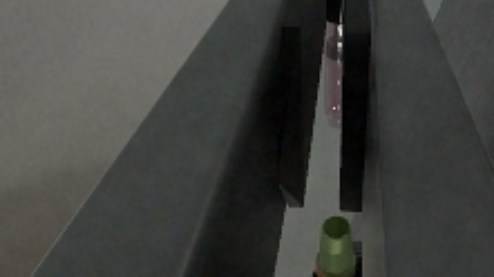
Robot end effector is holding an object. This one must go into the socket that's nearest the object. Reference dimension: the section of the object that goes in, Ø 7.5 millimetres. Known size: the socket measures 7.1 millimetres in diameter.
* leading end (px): (337, 121)
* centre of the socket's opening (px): (336, 227)
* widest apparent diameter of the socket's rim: 26 px
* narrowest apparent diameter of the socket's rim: 21 px
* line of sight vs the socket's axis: 47.7°
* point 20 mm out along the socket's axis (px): (336, 160)
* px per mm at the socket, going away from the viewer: 2.9
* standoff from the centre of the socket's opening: 32 mm
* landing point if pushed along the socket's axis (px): (336, 231)
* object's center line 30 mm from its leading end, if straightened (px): (338, 8)
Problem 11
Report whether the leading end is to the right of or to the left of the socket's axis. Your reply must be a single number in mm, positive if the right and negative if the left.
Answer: 0
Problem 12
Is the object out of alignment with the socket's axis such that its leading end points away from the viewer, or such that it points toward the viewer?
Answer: away
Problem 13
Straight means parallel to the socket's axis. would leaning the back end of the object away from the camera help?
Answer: yes
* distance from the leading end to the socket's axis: 2 mm
